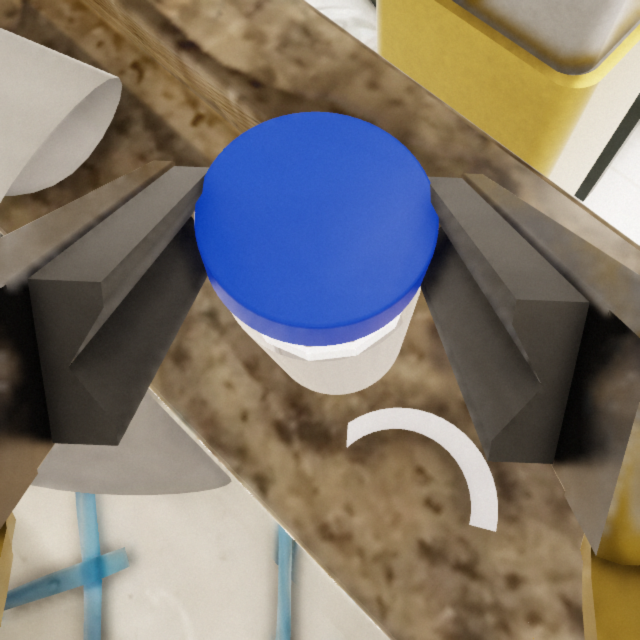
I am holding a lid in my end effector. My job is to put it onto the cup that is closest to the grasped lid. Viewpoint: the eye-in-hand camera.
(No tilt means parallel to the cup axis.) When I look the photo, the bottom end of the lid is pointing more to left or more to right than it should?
left
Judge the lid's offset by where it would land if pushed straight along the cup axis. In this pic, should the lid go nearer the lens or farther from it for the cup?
Nearer
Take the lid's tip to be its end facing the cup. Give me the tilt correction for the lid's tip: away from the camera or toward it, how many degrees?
Away from the camera, 2°
